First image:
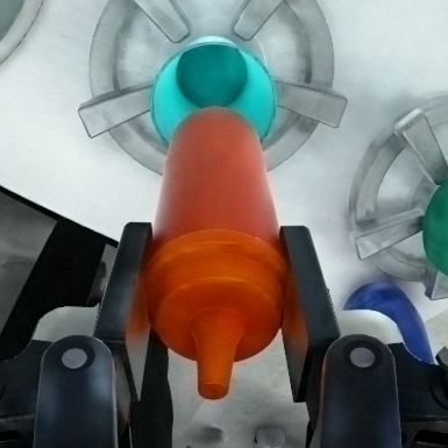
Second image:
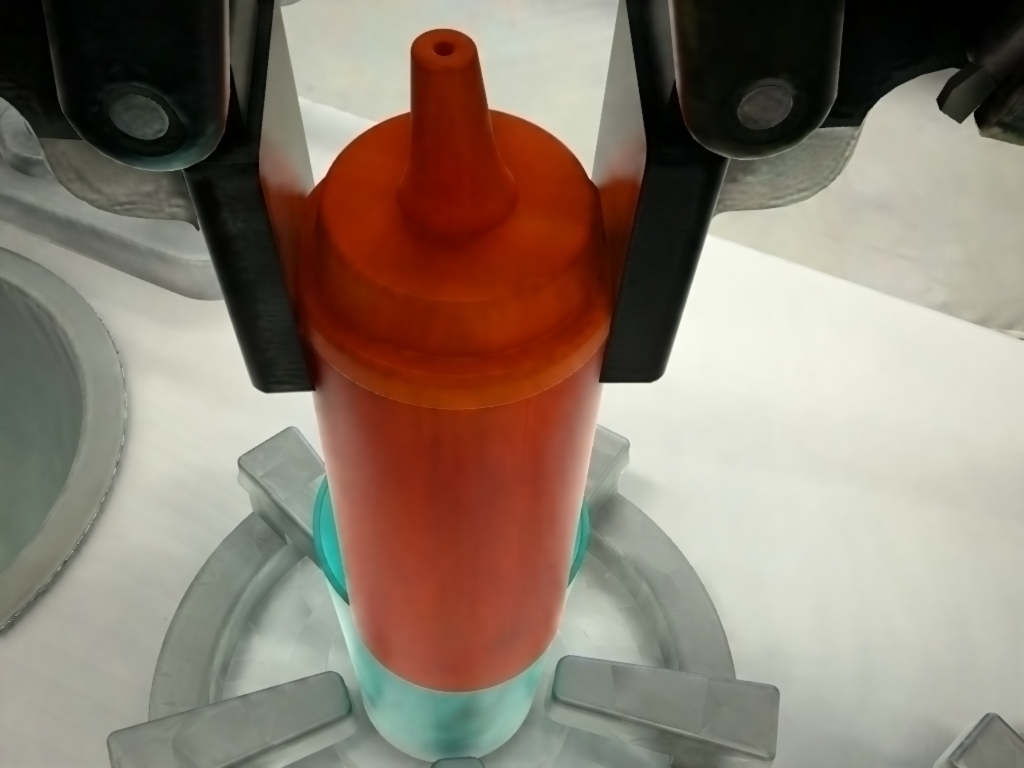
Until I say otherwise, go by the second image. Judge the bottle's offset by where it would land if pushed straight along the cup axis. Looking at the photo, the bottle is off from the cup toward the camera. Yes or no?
Yes
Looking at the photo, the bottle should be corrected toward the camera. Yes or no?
No
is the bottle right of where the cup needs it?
yes
